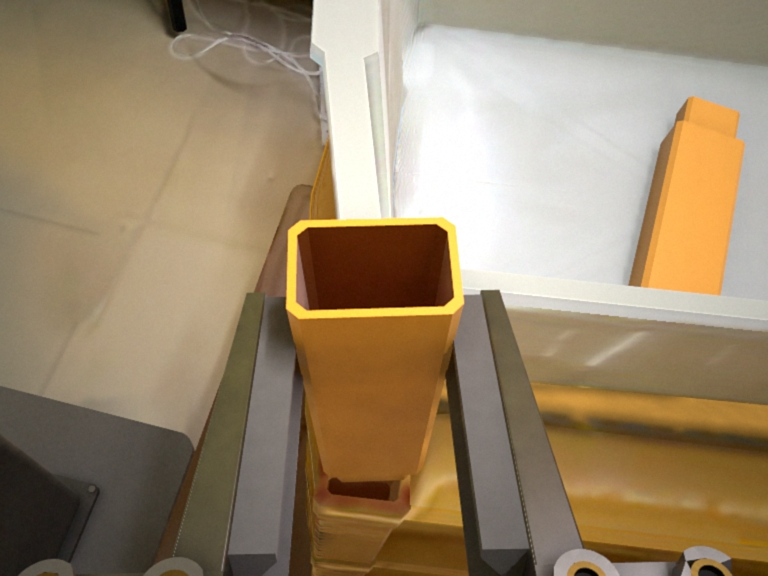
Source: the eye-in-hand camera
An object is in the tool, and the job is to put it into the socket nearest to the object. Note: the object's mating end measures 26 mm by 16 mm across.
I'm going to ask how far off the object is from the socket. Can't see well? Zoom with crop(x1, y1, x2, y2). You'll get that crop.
crop(280, 390, 450, 560)
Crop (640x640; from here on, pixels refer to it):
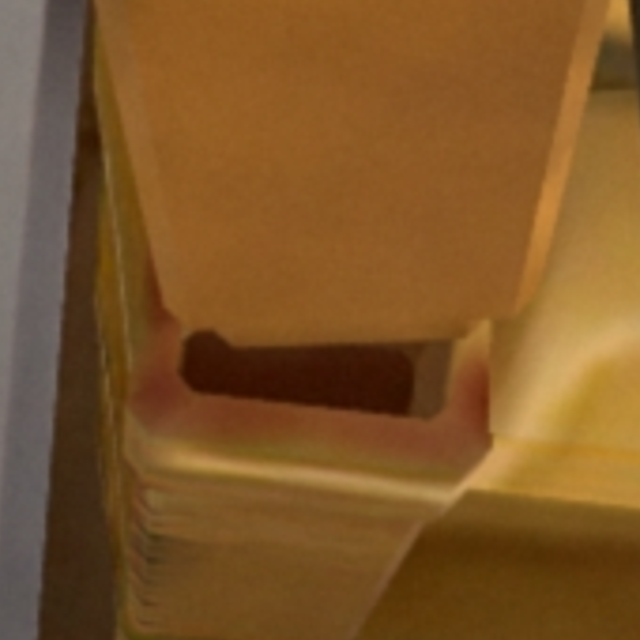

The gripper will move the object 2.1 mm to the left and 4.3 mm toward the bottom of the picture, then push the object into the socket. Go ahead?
No. Tilt the object's top 5° to the right, pivoting on its lower end. Twist it 8° clockwise, as seen from its top. Then make that move, and slide it straight in.
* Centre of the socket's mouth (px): [320, 320]
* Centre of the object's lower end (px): [347, 260]
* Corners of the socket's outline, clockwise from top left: [195, 218], [463, 250], [449, 424], [172, 392]
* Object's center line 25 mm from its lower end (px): [348, 186]
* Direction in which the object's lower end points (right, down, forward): [-0.02, 0.48, 0.88]
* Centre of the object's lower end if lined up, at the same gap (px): [325, 304]
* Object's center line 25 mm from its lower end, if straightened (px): [371, 188]
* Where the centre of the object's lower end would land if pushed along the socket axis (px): [342, 277]
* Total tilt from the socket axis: 5°
